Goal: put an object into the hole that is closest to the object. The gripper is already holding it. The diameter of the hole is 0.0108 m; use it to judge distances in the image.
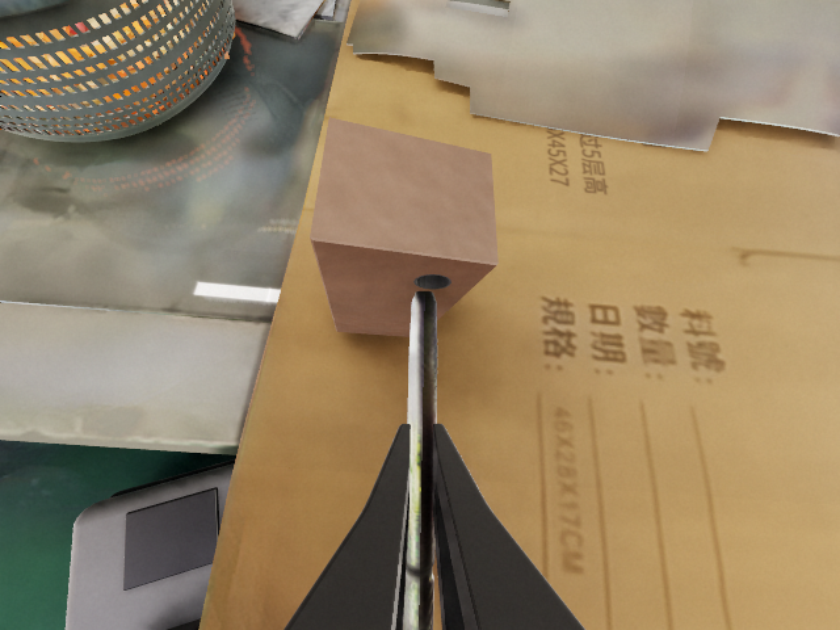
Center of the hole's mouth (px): [432, 282]
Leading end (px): [424, 291]
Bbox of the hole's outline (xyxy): [415, 275, 449, 288]
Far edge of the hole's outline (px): [432, 288]
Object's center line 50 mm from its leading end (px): [421, 446]
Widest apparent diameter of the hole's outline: 34 px
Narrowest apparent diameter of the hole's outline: 14 px
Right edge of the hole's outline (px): [449, 282]
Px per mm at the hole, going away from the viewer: 1.3
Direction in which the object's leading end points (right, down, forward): [0.02, -0.99, 0.10]
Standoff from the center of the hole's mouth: 1 mm
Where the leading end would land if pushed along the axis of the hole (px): [424, 287]
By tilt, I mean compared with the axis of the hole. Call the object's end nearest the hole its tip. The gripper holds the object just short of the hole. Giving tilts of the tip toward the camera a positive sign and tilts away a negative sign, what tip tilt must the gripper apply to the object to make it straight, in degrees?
-11°
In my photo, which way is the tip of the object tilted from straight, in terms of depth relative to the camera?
Toward the camera
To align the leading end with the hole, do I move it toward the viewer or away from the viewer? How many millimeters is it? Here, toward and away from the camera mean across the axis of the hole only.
Toward, 4 mm
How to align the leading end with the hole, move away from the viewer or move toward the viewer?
Toward
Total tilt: 11°
